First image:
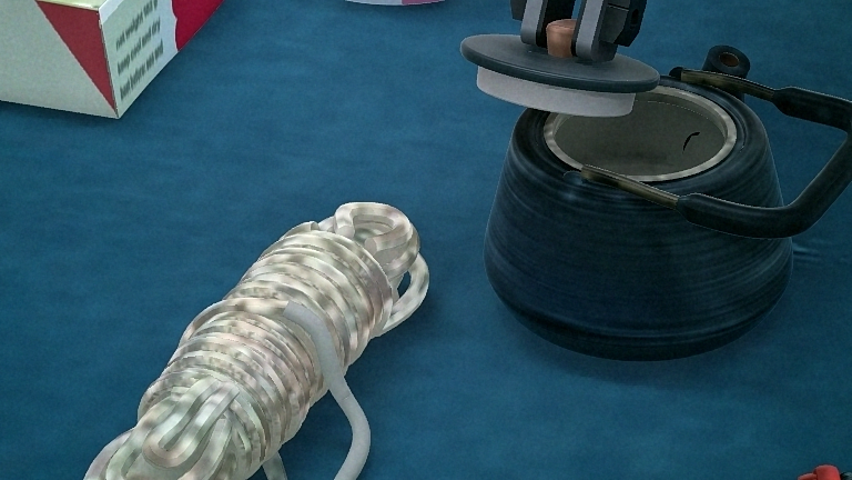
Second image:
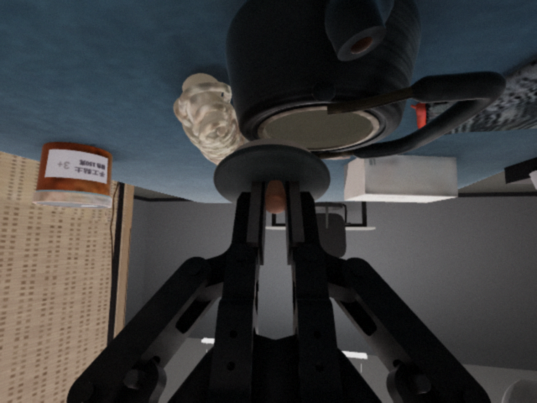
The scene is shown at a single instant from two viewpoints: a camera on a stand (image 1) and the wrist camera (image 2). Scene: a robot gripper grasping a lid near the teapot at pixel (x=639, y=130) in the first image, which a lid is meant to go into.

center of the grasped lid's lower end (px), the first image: (553, 97)
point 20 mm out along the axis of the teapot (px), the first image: (641, 74)
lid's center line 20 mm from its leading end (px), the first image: (565, 33)
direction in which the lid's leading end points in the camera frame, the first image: [-0.16, 0.96, 0.23]
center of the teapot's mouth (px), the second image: (316, 133)
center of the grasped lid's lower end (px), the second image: (271, 166)
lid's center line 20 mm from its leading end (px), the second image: (271, 198)
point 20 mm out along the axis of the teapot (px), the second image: (316, 172)
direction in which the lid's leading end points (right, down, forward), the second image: [0.01, -0.88, 0.47]
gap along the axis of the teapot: 13.5 mm
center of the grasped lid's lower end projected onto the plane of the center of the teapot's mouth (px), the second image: (272, 143)
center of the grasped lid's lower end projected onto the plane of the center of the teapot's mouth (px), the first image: (553, 136)
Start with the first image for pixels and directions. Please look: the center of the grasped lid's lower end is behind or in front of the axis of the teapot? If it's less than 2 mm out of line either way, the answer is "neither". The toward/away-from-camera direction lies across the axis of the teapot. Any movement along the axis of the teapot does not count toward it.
in front
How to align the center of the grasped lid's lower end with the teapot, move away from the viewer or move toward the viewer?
away
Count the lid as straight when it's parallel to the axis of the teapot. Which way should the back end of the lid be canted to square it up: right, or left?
It should be canted left.
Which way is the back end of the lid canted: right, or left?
It's canted right.
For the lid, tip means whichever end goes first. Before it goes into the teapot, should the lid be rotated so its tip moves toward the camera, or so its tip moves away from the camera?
It should be rotated so its tip moves away from the camera.
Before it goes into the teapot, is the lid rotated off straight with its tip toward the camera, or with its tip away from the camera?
It's rotated with its tip toward the camera.
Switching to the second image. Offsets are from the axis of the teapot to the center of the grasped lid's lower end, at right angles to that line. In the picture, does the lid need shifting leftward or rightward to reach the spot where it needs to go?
It needs shifting rightward.
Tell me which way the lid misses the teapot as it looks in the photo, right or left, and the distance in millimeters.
Left, 23.3 millimeters
